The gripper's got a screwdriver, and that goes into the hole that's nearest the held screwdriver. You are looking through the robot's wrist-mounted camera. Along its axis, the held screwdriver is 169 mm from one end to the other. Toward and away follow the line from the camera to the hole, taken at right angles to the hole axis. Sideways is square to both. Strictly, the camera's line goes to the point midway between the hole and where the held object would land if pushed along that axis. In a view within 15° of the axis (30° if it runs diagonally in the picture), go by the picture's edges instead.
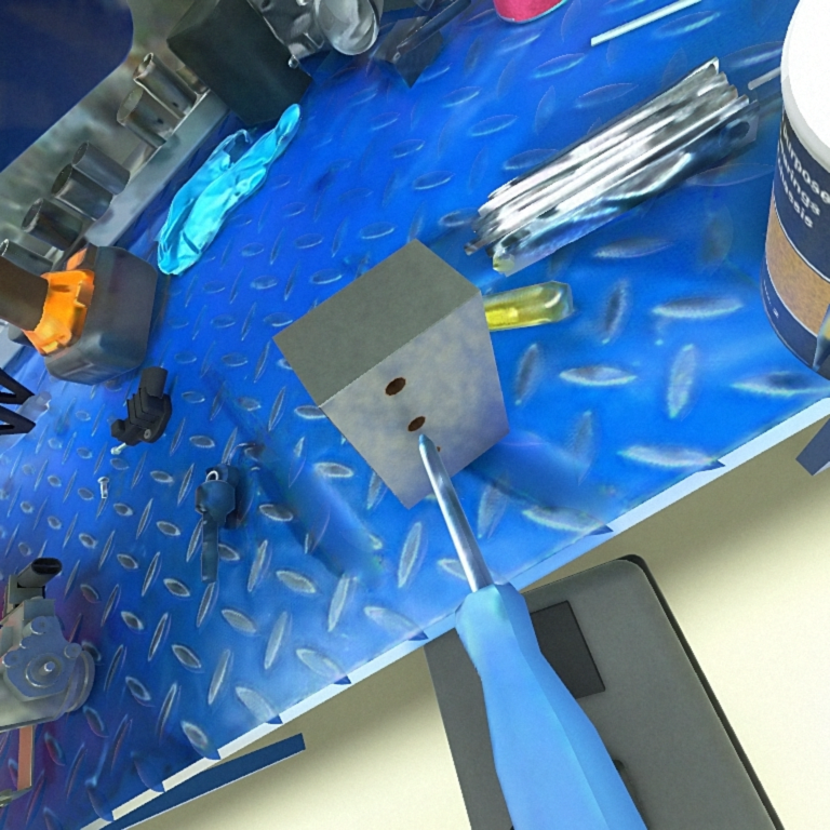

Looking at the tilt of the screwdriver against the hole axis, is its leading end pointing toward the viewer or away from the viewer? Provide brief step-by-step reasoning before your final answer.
If it were straight, the screwdriver would be seen about 59° from end-on
It's seen about 37° from end-on
Its back end leans 59 - 37 = 22° toward the viewer, so its leading end points away from the viewer
So: Away

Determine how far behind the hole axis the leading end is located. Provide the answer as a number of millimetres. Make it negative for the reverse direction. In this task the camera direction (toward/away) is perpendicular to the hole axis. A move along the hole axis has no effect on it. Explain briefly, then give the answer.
Leading end at [422, 436], hole at [416, 424]
Gap along the axis ≈ 1.2 mm
Pushed straight in, it lands at [420, 434]
Its miss has a component of 10.5 px away from the viewer
Scale that way ≈ 1.47 px/mm
Offset = 10.5 / 1.47 = 7.1 mm
So: +7.1

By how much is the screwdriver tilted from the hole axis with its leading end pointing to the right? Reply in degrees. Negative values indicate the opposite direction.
+10
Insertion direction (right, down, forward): [-0.53, -0.64, 0.55]
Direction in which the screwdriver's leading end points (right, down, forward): [-0.22, -0.52, 0.82]
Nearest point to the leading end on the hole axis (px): [418, 426]
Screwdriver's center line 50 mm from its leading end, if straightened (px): [511, 545]
